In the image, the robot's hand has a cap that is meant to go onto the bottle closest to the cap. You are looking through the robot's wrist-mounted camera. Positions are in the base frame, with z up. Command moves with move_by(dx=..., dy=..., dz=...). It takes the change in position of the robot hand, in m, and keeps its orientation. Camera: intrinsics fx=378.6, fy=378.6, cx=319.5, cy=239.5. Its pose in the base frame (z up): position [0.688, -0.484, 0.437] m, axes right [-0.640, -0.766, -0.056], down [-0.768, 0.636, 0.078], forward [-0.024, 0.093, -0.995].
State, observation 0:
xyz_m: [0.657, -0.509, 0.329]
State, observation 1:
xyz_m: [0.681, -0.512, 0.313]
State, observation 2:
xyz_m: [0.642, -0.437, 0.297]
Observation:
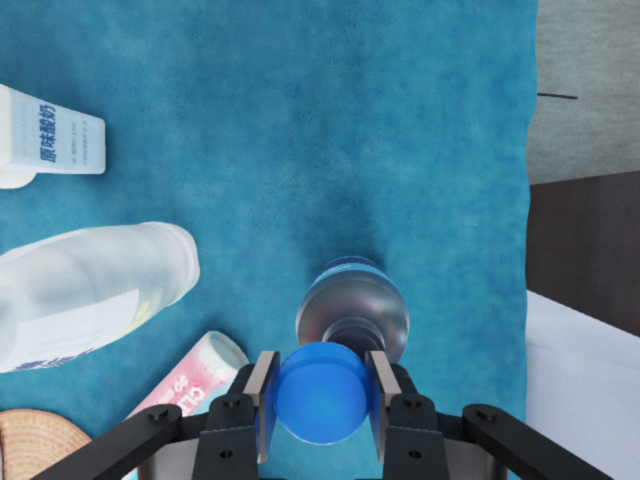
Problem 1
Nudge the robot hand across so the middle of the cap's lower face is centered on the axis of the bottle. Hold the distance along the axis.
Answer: move_by(dx=-0.007, dy=-0.011, dz=0.000)
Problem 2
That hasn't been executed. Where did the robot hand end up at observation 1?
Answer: [0.681, -0.512, 0.313]
